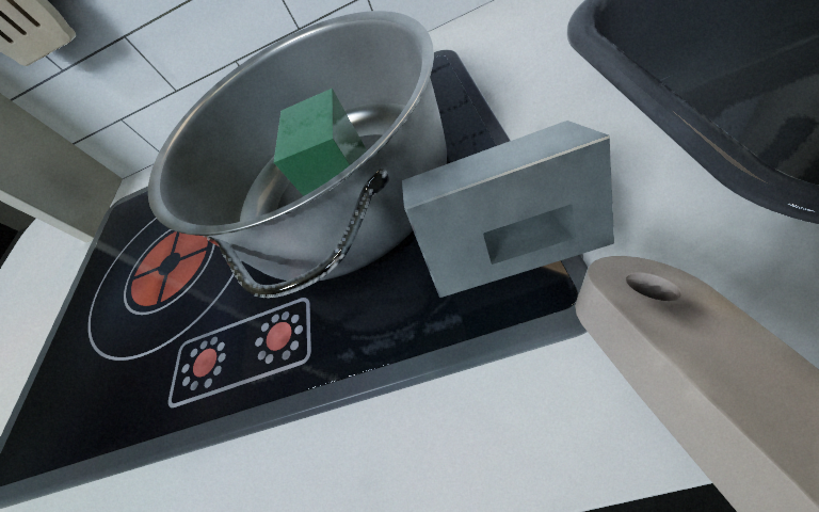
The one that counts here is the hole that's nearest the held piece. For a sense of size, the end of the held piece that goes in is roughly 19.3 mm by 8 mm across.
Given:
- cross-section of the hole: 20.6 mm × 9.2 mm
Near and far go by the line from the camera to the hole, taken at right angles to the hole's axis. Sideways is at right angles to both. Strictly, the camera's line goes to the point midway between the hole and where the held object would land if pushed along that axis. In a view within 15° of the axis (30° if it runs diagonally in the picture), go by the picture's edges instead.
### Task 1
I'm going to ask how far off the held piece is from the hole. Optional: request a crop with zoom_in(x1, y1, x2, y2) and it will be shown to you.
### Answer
zoom_in(309, 2, 819, 512)
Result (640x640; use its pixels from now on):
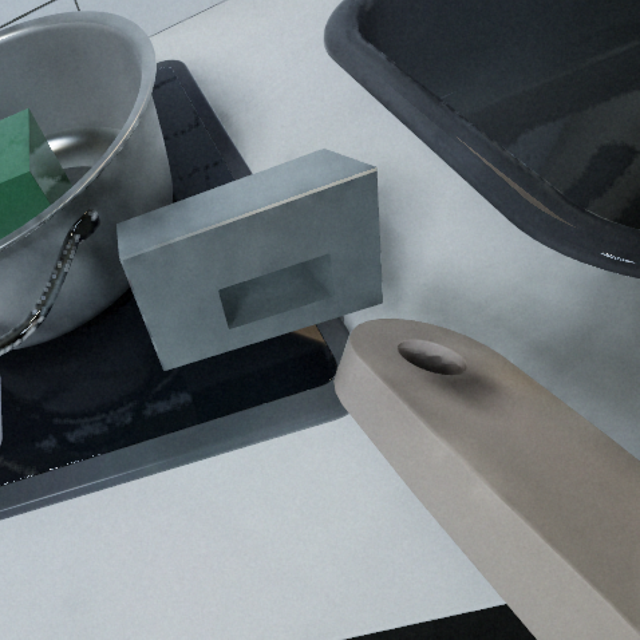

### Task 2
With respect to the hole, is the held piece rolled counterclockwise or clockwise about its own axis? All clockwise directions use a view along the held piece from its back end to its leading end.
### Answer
Clockwise

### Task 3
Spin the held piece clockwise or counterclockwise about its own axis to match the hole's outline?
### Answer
Counterclockwise

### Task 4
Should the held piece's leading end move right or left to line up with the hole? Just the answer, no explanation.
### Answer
Left

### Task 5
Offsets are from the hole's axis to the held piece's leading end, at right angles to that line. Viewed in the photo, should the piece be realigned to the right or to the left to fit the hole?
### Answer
Left

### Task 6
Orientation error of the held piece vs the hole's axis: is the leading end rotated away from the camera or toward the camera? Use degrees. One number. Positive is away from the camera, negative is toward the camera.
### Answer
-1

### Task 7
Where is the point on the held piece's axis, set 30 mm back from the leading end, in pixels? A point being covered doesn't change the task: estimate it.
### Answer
x=565, y=523

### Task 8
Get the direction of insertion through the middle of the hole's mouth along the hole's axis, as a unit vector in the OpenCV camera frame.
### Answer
[-0.05, -0.51, 0.86]

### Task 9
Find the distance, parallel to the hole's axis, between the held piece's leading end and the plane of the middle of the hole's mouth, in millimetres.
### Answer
17.3 mm

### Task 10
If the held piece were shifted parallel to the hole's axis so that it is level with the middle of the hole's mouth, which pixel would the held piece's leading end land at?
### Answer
x=326, y=289
